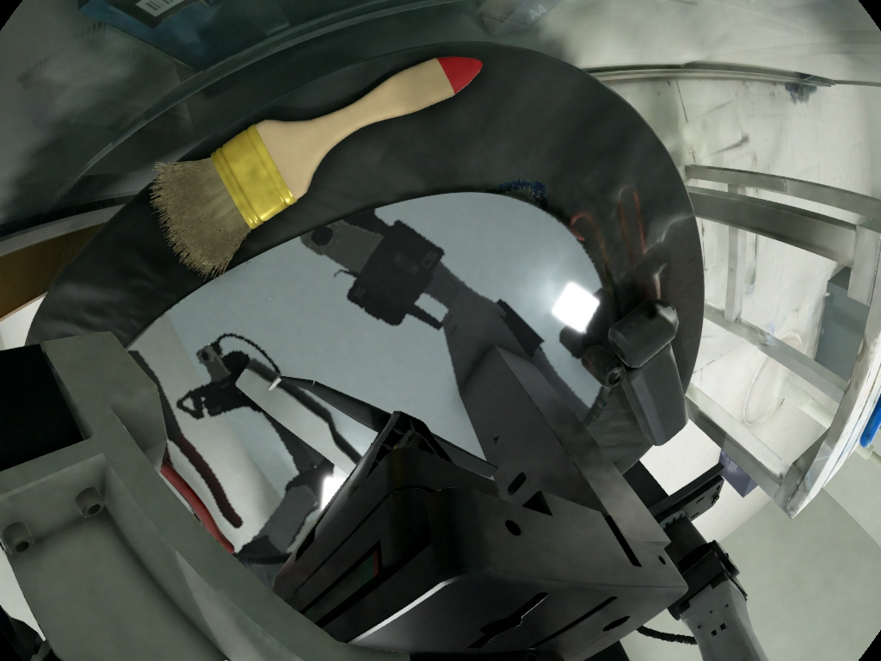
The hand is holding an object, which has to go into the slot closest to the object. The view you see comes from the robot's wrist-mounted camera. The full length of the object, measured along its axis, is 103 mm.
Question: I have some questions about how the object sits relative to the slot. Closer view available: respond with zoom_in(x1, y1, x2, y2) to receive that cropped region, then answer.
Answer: zoom_in(430, 420, 560, 550)
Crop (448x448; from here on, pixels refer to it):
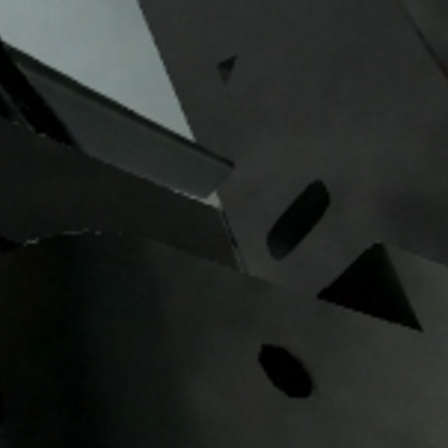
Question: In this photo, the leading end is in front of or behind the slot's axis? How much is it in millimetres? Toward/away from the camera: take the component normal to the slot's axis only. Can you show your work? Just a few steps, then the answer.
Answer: Leading end at (217, 181), slot at (297, 220)
Gap along the axis ≈ 12.6 mm
Pushed straight in, it lands at (287, 200)
Its miss has a component of 15.2 px away from the viewer
Scale that way ≈ 4.62 px/mm
Offset = 15.2 / 4.62 = 3.3 mm
Answer: 3.3 mm behind
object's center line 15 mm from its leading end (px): (130, 144)
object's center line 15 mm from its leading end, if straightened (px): (125, 154)
